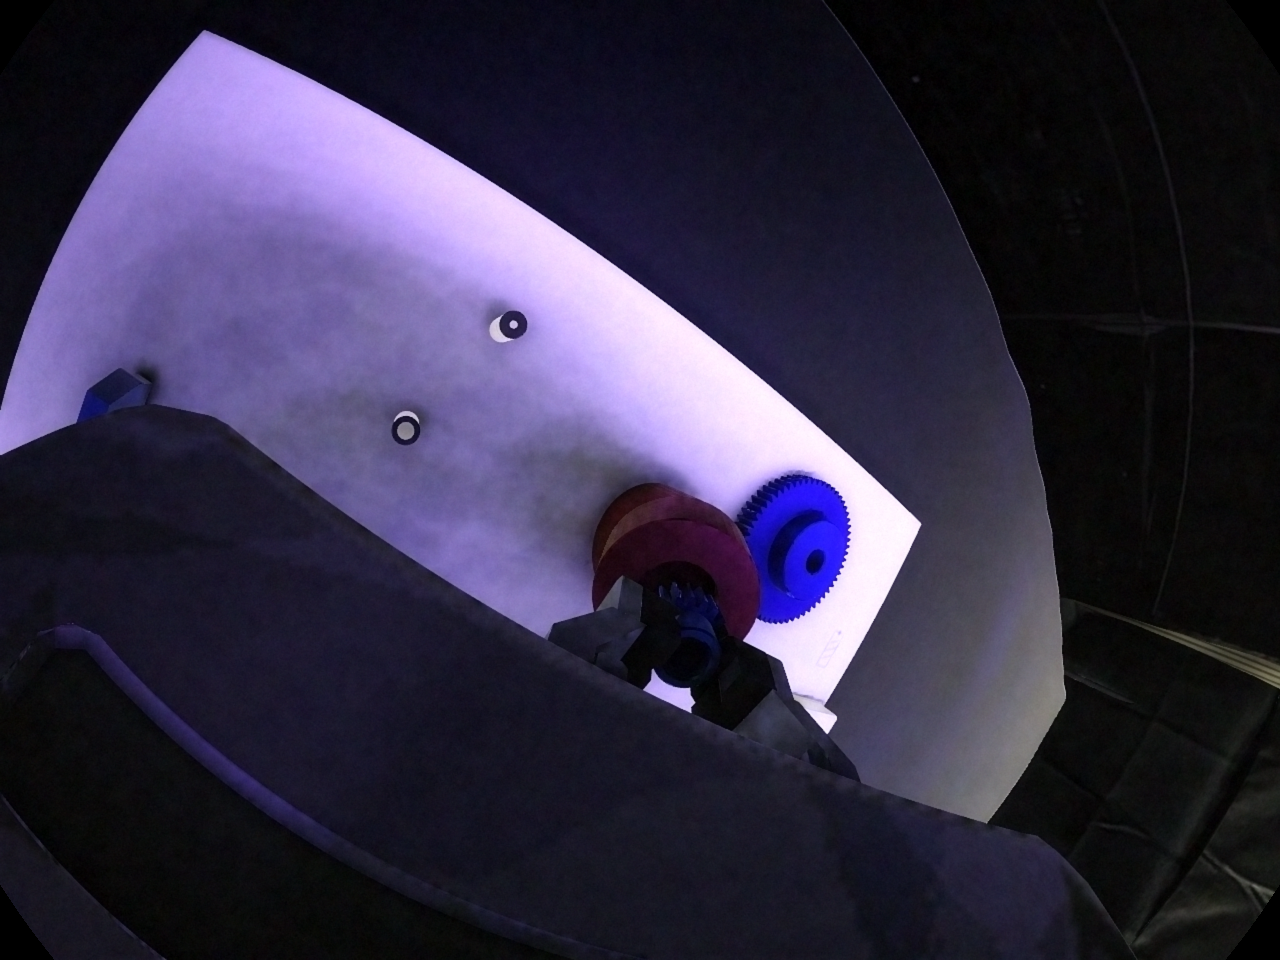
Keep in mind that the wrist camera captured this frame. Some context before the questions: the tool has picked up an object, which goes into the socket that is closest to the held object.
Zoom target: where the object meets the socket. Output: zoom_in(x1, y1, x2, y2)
zoom_in(600, 510, 770, 680)
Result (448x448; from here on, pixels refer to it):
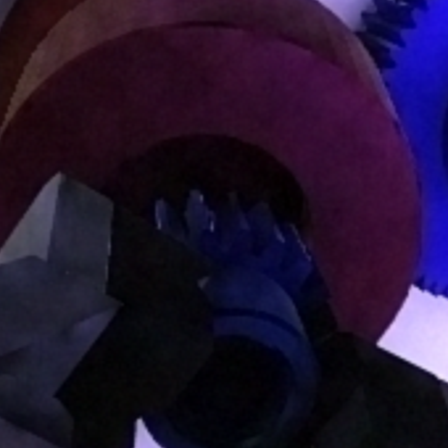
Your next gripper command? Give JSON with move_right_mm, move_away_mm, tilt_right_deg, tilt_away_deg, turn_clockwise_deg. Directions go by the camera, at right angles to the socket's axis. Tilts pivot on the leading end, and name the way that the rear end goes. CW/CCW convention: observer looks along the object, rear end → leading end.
{"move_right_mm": -0.1, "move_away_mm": -0.2, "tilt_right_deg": -6, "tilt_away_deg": 4, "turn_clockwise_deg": 0}
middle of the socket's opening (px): (201, 237)
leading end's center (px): (204, 296)
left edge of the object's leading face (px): (89, 303)
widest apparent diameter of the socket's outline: 224 px
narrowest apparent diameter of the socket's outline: 199 px
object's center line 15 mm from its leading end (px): (222, 364)
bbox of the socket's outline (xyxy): [90, 134, 313, 334]
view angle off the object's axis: 25 deg
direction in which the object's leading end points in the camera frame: [-0.04, -0.14, 0.99]
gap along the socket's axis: 13 mm
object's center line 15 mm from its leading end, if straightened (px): (205, 375)
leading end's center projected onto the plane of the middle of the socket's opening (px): (203, 238)
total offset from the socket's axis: 0 mm
